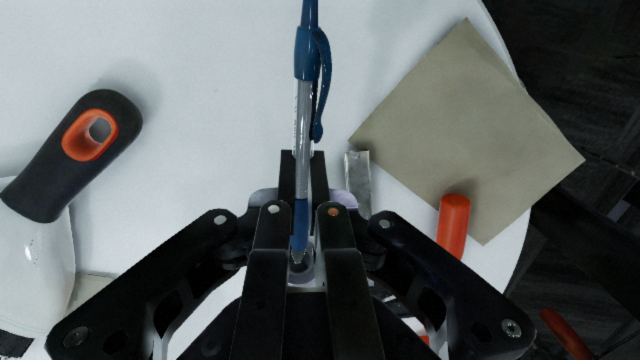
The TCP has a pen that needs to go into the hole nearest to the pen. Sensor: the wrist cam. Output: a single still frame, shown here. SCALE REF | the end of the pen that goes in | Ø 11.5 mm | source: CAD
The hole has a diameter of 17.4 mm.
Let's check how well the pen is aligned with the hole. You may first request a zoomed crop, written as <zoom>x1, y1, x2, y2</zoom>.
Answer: <zoom>240, 200, 350, 310</zoom>
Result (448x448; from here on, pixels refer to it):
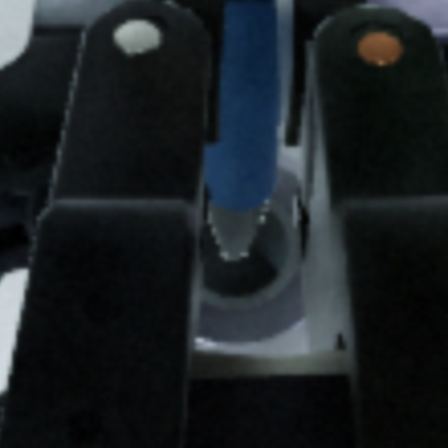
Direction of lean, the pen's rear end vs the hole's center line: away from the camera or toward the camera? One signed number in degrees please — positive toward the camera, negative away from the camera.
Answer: -14
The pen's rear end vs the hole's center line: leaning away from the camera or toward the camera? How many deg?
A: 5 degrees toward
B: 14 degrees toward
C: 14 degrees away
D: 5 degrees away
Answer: C
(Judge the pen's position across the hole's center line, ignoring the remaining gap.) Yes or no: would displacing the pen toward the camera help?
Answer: No
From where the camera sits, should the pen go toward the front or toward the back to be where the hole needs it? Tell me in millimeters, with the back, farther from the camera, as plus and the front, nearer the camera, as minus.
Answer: +7.8 mm
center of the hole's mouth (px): (235, 245)
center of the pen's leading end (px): (234, 249)
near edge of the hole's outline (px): (232, 297)
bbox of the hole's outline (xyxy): [182, 197, 288, 296]
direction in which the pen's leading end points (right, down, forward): [-0.08, 0.79, 0.60]
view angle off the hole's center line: 25 degrees
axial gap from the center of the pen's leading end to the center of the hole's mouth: 15.6 mm
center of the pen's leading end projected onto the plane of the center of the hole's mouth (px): (231, 291)
